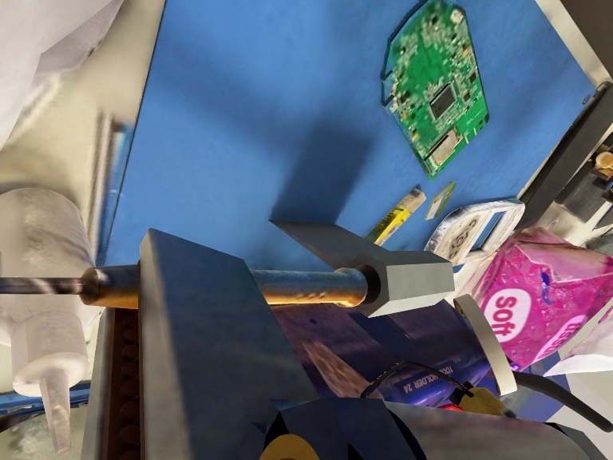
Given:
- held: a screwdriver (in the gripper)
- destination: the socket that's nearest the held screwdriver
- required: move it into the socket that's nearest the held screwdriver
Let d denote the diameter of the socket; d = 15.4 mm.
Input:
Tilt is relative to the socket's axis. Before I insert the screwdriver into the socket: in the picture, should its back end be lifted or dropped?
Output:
Dropped

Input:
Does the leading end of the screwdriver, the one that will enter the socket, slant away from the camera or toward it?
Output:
away

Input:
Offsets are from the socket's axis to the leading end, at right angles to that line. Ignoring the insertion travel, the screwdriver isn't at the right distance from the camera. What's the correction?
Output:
Bring it closer to the camera.

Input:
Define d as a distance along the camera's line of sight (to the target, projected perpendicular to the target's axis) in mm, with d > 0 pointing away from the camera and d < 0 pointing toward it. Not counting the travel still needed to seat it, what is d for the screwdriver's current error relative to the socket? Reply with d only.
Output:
4.7

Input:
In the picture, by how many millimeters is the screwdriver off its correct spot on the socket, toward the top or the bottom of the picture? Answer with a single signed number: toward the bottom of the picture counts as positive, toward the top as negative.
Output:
+0.7 mm

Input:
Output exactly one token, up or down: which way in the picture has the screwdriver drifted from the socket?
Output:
down

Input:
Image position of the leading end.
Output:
(351, 287)

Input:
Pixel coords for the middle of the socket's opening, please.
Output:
(364, 284)

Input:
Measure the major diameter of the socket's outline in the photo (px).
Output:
41

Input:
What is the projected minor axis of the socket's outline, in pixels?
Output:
31

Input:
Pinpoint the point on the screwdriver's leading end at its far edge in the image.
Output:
(335, 288)

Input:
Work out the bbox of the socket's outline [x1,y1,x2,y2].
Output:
[349, 264, 380, 304]

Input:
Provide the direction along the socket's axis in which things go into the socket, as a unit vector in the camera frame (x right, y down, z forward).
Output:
[0.74, 0.03, 0.67]

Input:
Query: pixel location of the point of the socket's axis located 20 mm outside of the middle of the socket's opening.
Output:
(328, 287)

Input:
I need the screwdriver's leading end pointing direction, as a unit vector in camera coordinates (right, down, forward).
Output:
[0.57, 0.13, 0.81]

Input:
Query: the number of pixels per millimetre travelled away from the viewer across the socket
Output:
2.0

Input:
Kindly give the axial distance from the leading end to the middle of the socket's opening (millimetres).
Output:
2.3

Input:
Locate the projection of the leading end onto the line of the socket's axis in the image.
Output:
(360, 284)

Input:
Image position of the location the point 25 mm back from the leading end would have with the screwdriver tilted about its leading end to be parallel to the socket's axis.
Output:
(304, 292)

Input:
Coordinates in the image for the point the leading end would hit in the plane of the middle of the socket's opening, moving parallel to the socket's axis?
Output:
(355, 286)

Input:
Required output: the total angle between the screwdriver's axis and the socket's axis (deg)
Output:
14
